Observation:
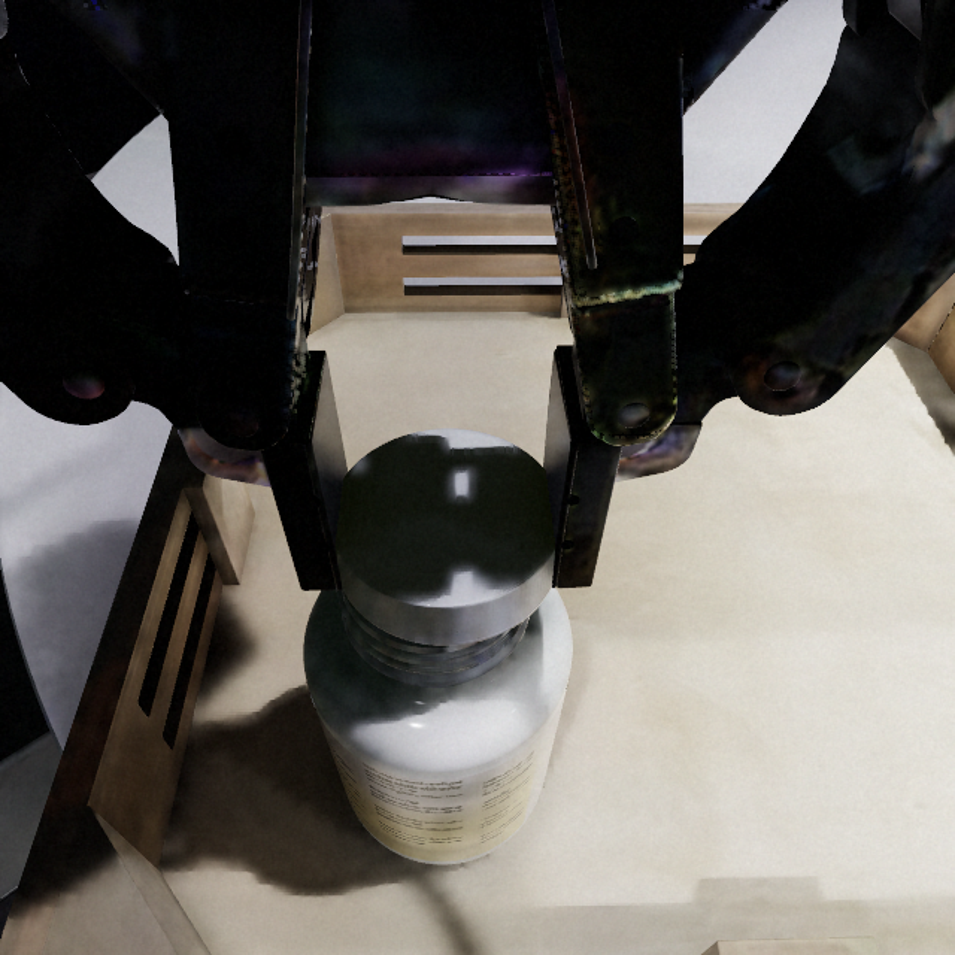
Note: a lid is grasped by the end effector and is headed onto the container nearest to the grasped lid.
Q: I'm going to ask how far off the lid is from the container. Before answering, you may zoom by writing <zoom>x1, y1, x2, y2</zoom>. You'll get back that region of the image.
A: <zoom>240, 340, 660, 760</zoom>
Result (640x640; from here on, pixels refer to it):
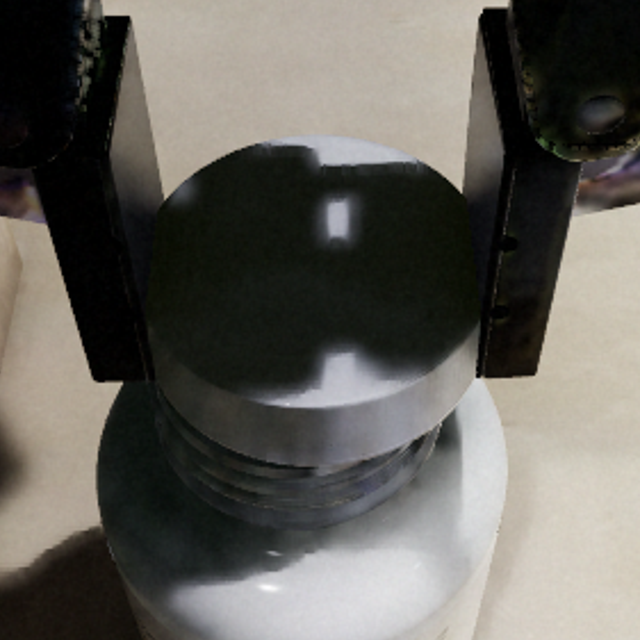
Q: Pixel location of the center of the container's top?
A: [298, 343]
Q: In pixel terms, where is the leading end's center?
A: [317, 317]
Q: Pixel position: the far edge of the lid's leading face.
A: [311, 194]
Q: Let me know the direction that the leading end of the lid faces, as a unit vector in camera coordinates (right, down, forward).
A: [-0.01, 0.67, 0.74]
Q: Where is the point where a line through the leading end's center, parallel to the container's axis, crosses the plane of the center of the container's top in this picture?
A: [317, 340]
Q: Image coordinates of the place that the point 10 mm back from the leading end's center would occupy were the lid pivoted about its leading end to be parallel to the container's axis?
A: [315, 264]
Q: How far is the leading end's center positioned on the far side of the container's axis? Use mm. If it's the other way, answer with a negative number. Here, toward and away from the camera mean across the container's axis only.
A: +0.3
